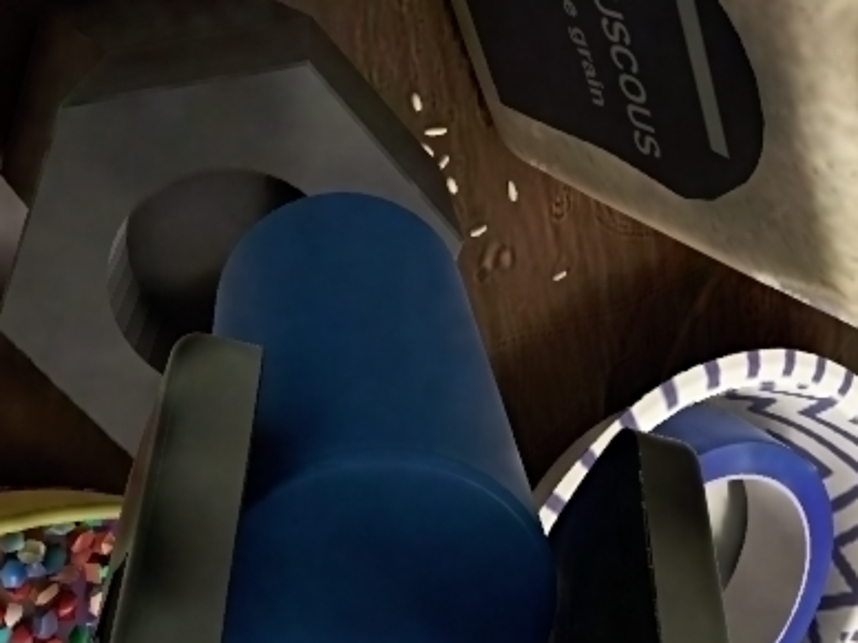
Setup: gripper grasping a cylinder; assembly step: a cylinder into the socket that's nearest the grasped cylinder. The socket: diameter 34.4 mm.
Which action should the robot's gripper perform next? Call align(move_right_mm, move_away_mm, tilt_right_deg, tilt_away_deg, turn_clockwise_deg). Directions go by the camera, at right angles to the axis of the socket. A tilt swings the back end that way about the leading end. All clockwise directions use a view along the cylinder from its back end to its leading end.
align(-14.6, 9.5, -2, -3, 0)
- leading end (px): x=340, y=305
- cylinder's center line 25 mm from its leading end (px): x=351, y=404
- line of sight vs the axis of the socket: 20°
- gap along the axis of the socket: 29.8 mm
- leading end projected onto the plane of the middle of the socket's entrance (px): x=338, y=230
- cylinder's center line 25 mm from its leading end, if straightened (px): x=343, y=392
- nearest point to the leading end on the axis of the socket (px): x=212, y=368
